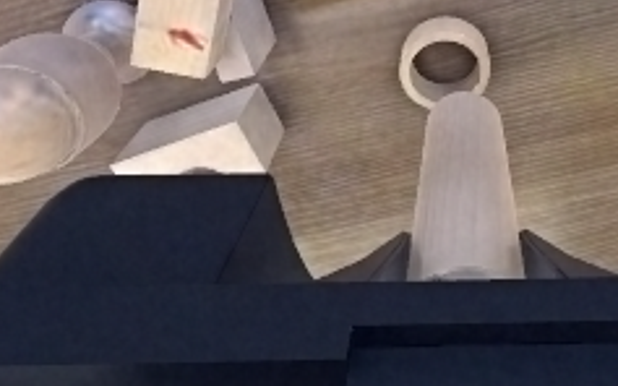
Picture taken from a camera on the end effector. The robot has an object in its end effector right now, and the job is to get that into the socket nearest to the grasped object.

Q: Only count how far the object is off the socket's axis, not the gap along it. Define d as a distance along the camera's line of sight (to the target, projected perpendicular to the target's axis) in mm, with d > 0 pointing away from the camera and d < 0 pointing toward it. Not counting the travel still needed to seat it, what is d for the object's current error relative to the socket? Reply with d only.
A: 4
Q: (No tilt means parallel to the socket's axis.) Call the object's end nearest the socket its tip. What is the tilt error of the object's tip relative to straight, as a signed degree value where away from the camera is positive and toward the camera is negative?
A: +10.4°
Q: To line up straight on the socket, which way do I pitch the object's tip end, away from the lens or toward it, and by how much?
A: Toward the lens, 10.4°
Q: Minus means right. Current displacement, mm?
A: -8 mm
